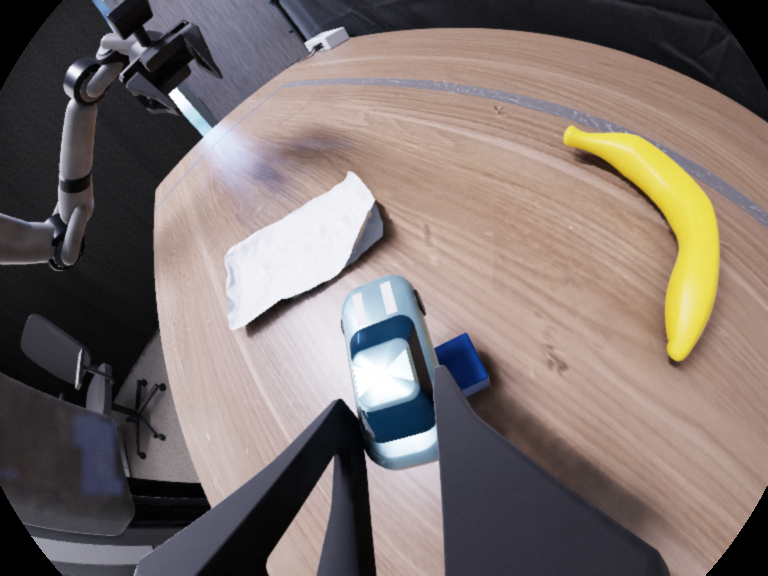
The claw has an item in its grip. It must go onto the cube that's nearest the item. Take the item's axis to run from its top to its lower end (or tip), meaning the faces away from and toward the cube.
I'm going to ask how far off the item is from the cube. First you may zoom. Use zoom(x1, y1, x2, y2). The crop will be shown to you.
zoom(320, 300, 520, 500)
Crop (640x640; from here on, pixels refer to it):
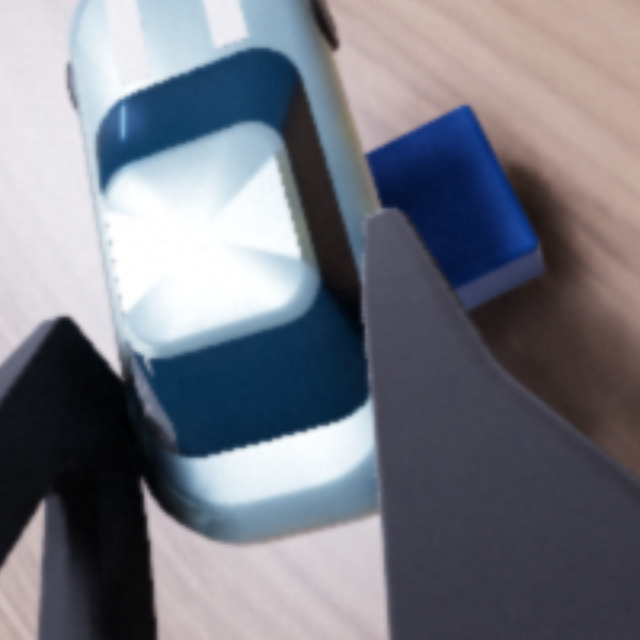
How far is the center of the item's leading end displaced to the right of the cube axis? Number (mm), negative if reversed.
-15.7
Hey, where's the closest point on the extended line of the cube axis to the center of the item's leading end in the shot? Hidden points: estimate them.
(382, 145)
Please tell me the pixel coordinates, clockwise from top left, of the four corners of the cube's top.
(317, 174), (467, 97), (544, 245), (382, 325)
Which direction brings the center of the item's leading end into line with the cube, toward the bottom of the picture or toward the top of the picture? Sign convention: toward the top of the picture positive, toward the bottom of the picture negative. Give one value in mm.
7.6
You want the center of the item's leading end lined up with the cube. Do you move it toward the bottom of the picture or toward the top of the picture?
Up
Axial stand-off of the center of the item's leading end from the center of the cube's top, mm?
33.6 mm
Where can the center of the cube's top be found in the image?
(427, 209)
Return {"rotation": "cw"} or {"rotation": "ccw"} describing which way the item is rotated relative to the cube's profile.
{"rotation": "cw"}
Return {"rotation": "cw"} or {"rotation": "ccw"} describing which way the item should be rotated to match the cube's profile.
{"rotation": "ccw"}
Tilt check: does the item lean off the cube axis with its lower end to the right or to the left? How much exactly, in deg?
0°
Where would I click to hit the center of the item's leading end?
(254, 224)
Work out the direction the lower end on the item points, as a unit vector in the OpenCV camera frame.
[0.37, 0.49, 0.79]
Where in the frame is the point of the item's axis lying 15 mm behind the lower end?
(207, 187)
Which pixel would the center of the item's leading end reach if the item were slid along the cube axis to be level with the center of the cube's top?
(326, 271)
